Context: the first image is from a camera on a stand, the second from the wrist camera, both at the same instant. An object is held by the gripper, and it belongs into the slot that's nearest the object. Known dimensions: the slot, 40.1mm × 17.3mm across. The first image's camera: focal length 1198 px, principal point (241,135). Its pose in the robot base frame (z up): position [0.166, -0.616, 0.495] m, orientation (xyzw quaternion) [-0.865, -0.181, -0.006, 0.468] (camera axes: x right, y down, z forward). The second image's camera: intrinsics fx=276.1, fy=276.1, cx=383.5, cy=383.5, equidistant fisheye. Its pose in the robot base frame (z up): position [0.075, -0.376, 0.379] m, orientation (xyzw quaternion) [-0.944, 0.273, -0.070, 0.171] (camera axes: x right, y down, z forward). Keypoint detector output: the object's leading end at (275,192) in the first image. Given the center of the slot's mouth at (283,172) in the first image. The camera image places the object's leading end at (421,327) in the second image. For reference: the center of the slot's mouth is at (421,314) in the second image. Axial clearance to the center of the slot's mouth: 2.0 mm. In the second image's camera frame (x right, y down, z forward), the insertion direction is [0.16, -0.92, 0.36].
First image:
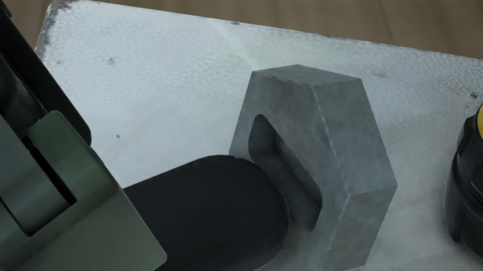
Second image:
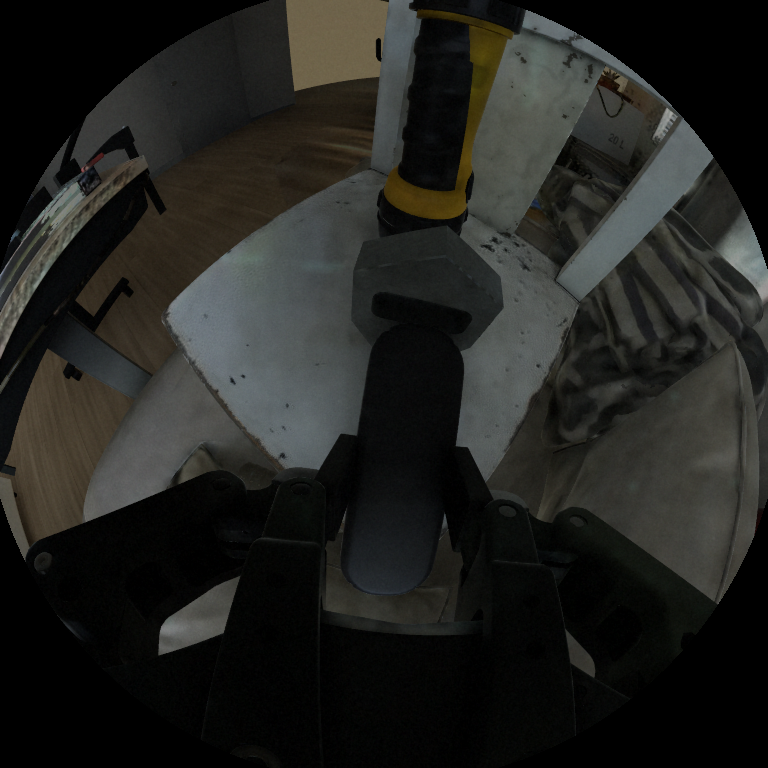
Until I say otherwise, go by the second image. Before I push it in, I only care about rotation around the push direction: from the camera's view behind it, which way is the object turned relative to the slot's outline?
Clockwise
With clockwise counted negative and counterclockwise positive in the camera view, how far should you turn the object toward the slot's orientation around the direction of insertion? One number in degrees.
+3.3°
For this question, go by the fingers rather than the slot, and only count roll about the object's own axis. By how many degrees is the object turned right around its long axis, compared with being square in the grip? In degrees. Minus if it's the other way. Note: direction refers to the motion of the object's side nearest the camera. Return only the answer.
10.2
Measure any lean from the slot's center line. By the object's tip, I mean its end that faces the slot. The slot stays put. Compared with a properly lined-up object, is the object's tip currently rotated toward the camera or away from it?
The tip is rotated 12.7° toward the camera.
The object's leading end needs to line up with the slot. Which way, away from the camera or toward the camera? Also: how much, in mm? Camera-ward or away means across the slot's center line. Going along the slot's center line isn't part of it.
toward, 6.4 mm
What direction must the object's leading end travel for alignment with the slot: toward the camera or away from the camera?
toward
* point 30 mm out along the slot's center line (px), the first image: (194,190)
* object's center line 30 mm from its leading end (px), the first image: (186,229)
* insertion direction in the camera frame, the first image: [0.86, -0.15, 0.49]
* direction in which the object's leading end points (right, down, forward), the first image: [0.86, -0.34, 0.37]
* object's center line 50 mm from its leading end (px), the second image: (404,450)
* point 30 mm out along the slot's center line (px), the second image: (412,383)
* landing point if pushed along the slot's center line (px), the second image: (421,323)
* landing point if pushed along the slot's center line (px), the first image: (281,191)
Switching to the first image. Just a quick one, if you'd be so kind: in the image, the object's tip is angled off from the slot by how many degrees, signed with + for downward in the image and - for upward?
-10.1°
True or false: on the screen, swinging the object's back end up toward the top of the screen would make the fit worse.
False
